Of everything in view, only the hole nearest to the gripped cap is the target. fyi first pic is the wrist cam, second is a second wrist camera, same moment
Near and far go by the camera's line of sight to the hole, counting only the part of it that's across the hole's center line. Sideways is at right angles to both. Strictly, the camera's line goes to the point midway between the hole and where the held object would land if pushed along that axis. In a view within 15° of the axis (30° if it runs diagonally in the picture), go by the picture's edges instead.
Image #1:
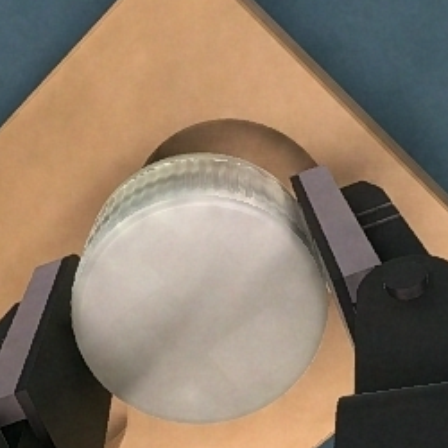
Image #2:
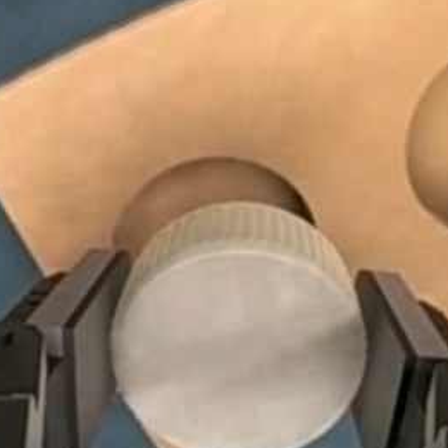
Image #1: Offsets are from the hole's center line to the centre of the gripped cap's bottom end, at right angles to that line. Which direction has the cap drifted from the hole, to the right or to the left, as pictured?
It has drifted to the left.
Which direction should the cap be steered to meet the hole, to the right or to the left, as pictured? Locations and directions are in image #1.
It should be steered to the right.
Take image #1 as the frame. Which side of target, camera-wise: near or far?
Far.
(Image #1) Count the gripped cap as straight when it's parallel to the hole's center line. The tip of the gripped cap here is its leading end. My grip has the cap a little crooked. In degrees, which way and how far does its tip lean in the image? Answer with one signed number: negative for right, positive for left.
10°
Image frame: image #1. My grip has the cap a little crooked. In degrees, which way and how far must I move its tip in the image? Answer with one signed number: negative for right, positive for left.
-10°
